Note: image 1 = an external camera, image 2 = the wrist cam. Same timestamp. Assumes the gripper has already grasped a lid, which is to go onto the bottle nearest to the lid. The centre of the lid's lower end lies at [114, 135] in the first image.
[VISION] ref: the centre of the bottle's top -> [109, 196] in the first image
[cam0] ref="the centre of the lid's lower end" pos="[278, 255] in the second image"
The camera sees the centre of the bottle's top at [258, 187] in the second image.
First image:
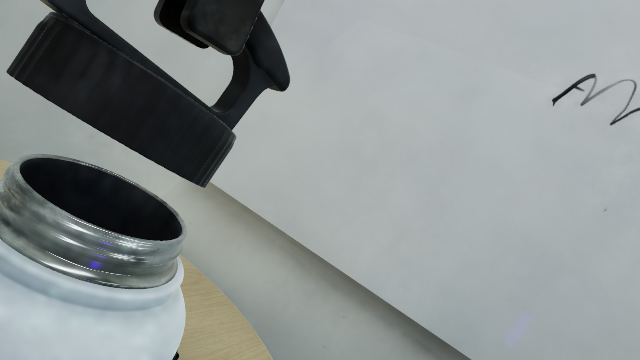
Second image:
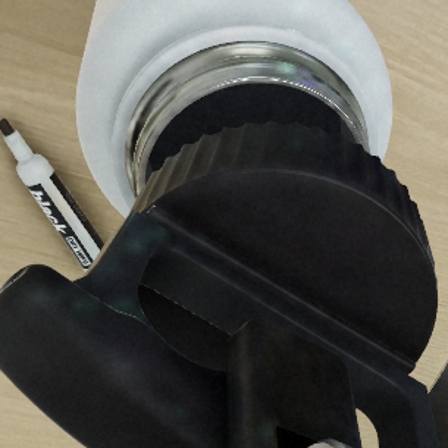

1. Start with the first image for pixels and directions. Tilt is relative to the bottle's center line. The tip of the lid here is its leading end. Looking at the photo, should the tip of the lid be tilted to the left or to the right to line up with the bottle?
To the right.
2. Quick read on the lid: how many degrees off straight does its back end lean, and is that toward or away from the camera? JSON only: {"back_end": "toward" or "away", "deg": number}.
{"back_end": "away", "deg": 10}
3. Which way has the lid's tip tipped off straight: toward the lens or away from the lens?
Toward the lens, by 10°.
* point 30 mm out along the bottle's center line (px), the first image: [151, 118]
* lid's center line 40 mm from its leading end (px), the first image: [180, 35]
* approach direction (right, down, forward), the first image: [-0.50, 0.86, 0.09]
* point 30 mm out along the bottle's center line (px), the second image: [276, 257]
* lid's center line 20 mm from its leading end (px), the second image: [274, 312]
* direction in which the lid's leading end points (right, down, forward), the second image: [-0.03, -0.55, 0.83]
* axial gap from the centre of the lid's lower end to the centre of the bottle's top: 19.1 mm
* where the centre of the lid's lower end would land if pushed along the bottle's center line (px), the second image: [266, 212]
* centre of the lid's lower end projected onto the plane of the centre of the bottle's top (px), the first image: [87, 185]
